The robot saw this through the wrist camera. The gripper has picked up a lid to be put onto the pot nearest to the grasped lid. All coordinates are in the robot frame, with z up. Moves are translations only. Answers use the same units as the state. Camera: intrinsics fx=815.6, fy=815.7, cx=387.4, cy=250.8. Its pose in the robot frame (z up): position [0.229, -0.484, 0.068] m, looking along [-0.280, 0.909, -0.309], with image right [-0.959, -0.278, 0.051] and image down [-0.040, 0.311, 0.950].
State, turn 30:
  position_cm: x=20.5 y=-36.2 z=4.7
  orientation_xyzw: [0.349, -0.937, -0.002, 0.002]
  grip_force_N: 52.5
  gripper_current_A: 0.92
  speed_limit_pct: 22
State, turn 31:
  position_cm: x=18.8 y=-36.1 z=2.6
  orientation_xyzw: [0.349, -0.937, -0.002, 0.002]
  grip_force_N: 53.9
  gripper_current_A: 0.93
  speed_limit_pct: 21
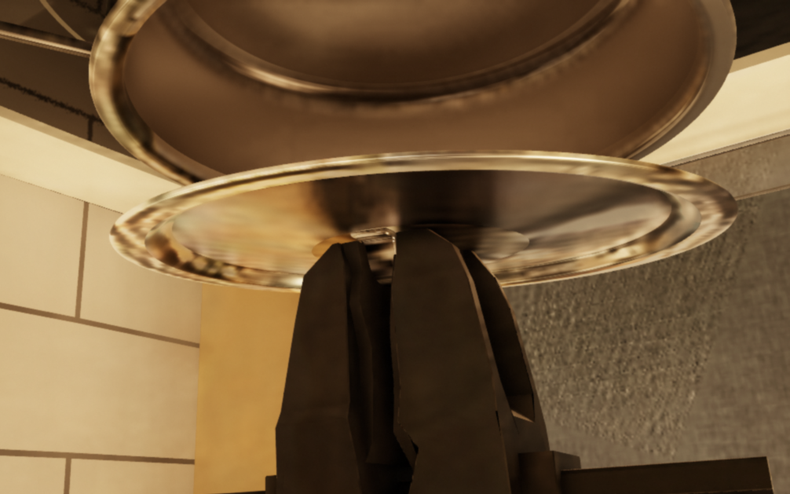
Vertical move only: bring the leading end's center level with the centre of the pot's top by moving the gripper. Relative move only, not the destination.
x=0.0 y=0.0 z=-1.5
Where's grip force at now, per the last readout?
53.9 N
